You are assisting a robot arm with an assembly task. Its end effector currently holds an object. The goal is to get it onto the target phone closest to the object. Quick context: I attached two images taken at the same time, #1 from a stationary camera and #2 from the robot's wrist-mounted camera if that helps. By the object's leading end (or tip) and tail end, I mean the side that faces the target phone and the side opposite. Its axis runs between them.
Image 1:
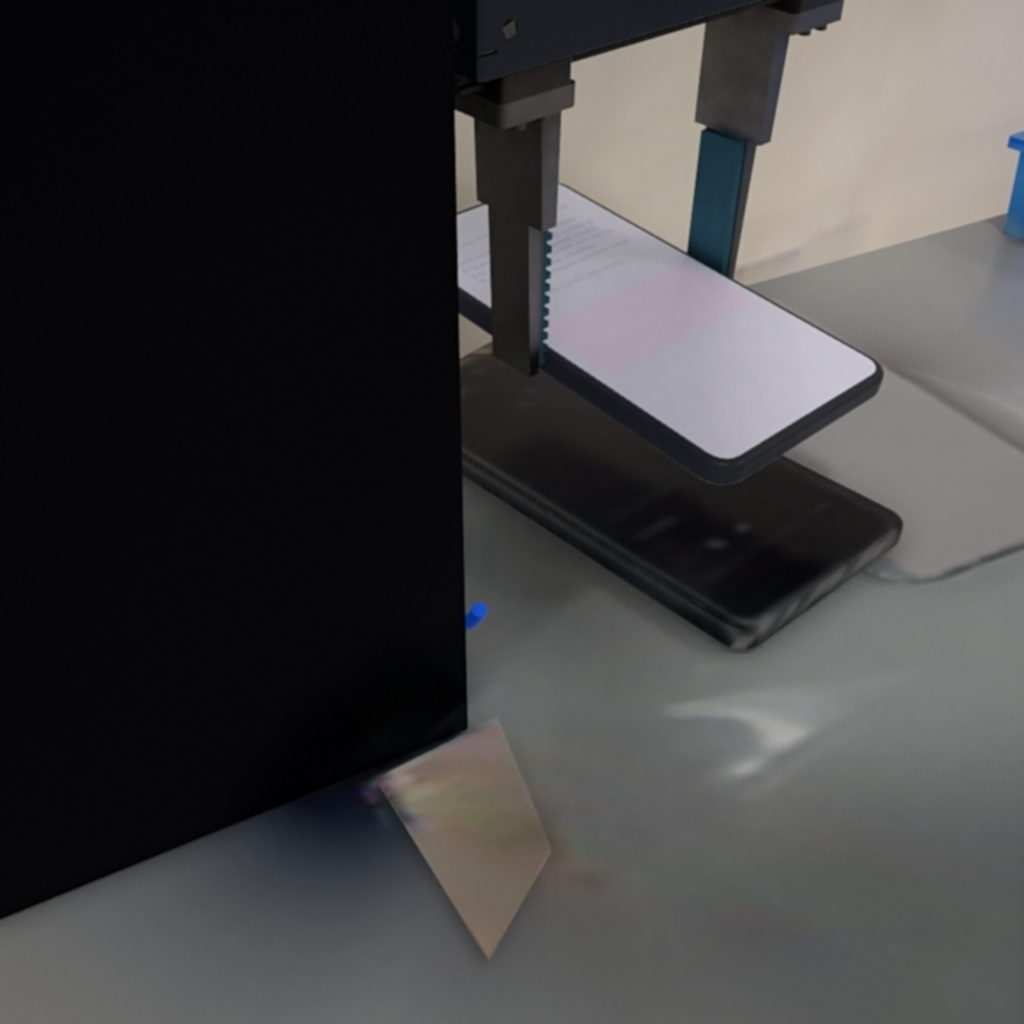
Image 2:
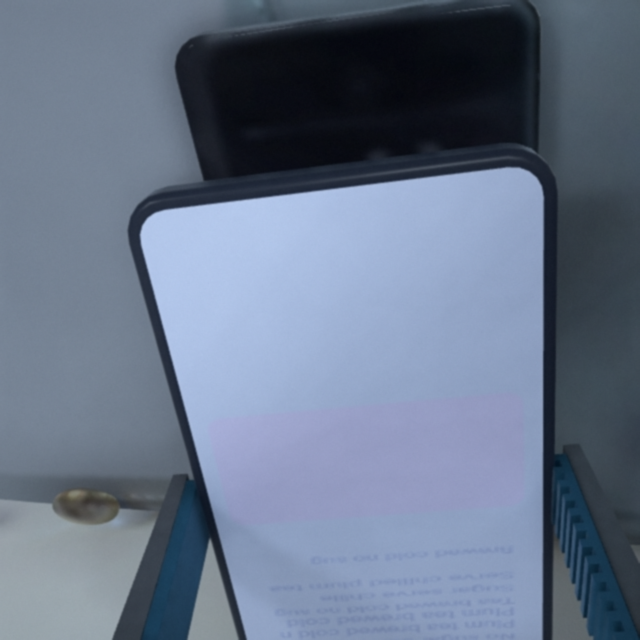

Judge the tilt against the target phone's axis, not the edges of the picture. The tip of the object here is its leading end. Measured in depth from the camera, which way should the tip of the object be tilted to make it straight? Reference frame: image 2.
Toward the camera

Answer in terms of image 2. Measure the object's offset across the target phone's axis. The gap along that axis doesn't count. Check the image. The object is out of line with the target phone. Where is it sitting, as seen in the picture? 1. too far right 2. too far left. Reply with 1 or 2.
2

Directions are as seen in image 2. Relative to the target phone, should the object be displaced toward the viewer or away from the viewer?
Toward the viewer

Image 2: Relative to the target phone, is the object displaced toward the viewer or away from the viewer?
Away from the viewer
